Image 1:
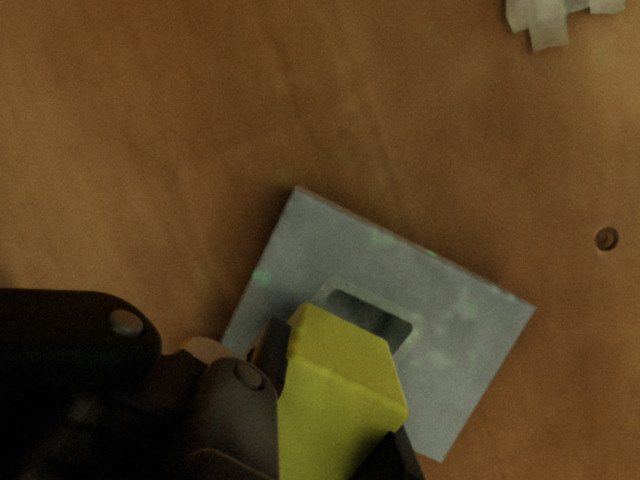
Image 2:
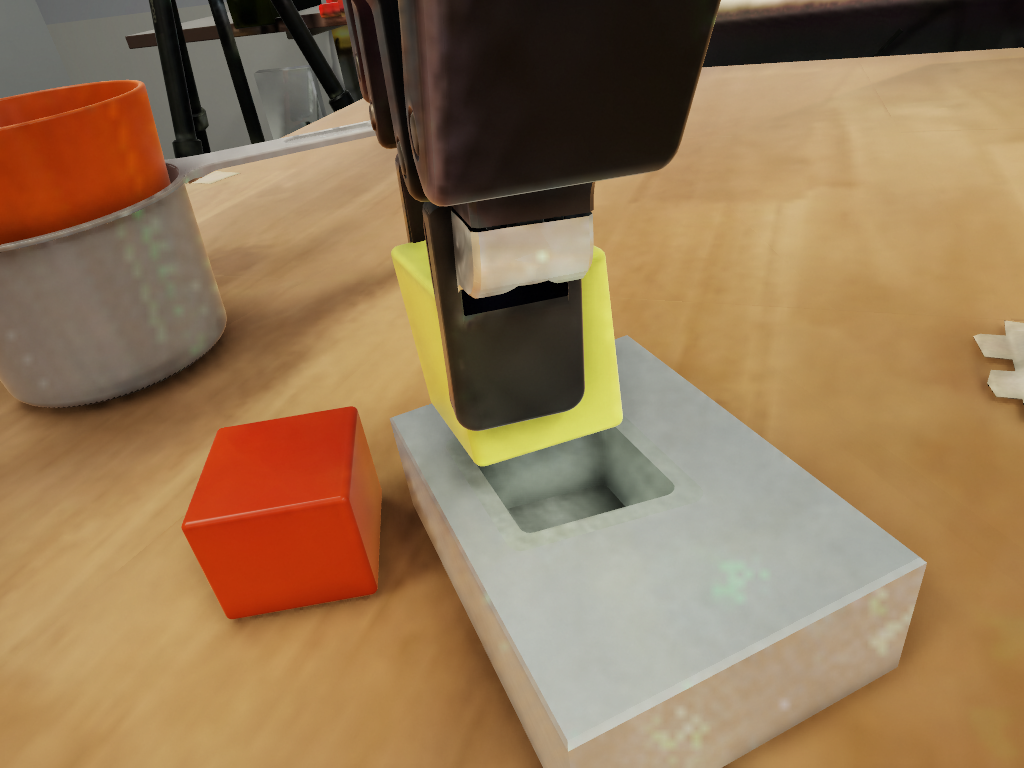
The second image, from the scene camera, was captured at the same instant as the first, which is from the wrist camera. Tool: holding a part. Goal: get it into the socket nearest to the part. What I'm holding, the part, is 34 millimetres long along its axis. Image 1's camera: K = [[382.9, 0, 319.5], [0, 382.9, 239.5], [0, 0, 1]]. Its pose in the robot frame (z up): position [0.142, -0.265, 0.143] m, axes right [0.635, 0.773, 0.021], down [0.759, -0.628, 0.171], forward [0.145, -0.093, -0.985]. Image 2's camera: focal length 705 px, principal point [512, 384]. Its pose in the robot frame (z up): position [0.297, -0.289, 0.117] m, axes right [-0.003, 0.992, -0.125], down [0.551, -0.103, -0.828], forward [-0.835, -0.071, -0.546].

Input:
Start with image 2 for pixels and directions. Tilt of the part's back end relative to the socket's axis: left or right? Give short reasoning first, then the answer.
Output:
Leading end at [521, 413]
10 mm back along its center line: [513, 369]
If it were straight, that would be at [515, 370]
The difference has a component of 2.0 px left
At about 5.3 px/mm, that's 2.0 / 5.3 = 0.4 mm
Its back end leans asin(0.4 / 10) = 2° that way, so its leading end points right
Final answer: Left
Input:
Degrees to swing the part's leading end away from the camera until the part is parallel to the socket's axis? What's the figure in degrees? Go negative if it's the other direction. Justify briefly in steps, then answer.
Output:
If it were straight, the part would be seen about 54° from end-on
It's seen about 57° from end-on
Its back end leans 57 - 54 = 3° away from the camera, so its leading end points toward the camera
Final answer: 3
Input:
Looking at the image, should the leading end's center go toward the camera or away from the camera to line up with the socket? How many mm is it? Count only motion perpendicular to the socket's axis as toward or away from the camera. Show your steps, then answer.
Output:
Image 2: leading end at [521, 413], socket at [564, 466]
Image 1: leading end at [318, 356], socket at [347, 342]
Let g be the gap along the axis, d the offset away from image 2's camera, and s the offset to the right in image 2
s ≈ -7.1 mm
In image 2 it looks 11.2 mm out along the axis: 0.76 g + 0.65 d + 0.02 s = 11.2
In image 1 it looks 2.2 mm out along the axis: 0.43 g - 0.78 d - 0.45 s = 2.2
Solving: g = 9.4 mm, d = 6.5 mm
Final answer: Toward, 6.5 mm
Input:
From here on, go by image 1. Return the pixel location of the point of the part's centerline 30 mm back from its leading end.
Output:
[312, 419]
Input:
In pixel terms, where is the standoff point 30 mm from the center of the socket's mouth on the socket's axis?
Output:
[358, 395]
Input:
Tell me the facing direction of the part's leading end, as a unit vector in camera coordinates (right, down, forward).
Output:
[0.04, -0.17, 0.99]
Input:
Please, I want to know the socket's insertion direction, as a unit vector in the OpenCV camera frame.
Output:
[-0.02, -0.17, 0.99]
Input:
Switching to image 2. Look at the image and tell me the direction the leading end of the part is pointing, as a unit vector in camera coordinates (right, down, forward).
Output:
[0.17, 0.84, 0.51]
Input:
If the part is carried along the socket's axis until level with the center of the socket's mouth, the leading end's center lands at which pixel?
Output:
[526, 450]
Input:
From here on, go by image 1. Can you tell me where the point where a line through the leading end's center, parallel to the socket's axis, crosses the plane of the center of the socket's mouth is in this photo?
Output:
[317, 342]
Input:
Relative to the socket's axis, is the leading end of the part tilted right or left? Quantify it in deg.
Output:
Right, 3 deg
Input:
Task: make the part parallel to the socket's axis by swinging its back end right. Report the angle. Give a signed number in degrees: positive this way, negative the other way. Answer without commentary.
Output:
3
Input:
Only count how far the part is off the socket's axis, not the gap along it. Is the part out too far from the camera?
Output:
No
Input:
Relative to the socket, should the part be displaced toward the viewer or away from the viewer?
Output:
Away from the viewer
